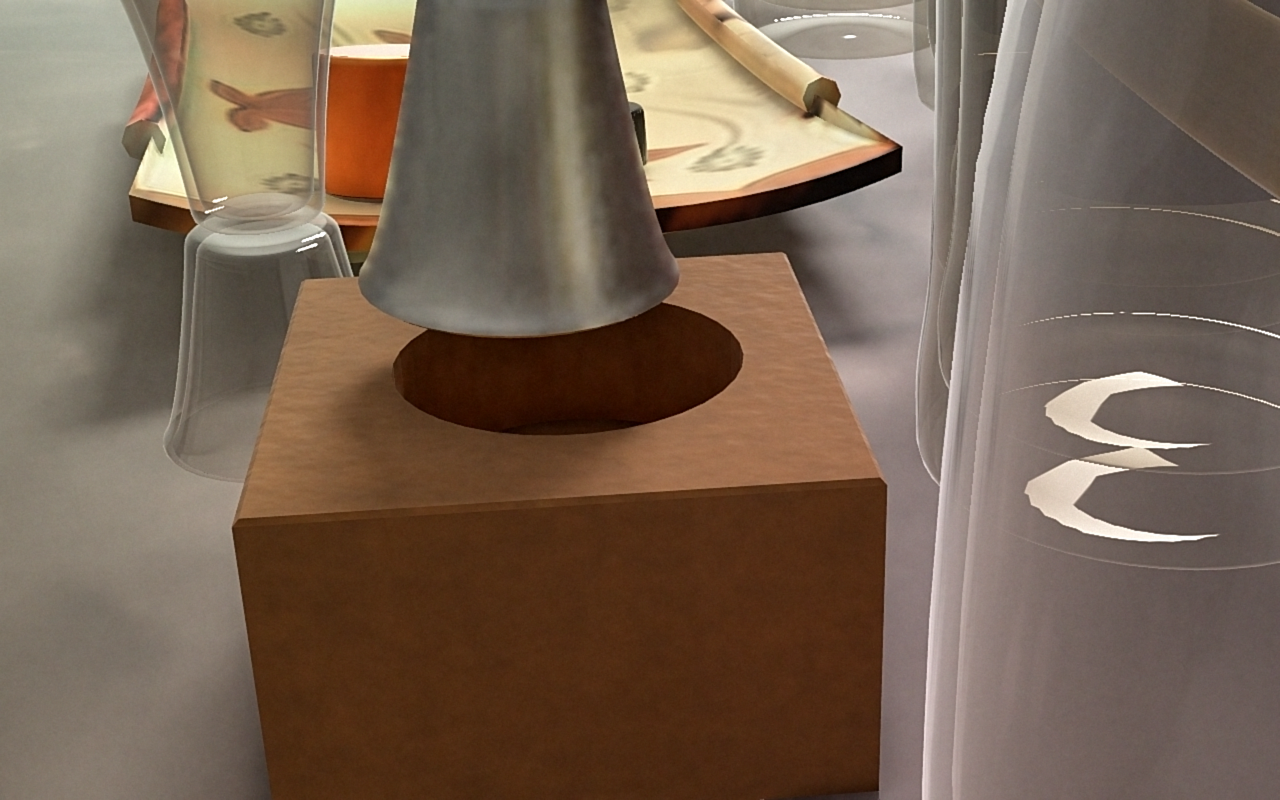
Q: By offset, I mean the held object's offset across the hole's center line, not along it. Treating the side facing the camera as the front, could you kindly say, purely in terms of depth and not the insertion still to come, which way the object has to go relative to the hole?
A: Toward the front
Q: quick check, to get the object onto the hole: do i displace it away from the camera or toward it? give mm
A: toward the camera, 2 mm
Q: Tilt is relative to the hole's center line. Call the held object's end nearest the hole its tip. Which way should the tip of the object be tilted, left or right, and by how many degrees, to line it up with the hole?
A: Right, 2 degrees
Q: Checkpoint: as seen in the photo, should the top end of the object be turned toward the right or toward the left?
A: left
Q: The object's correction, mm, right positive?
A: 5 mm
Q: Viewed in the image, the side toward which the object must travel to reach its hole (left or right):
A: Right
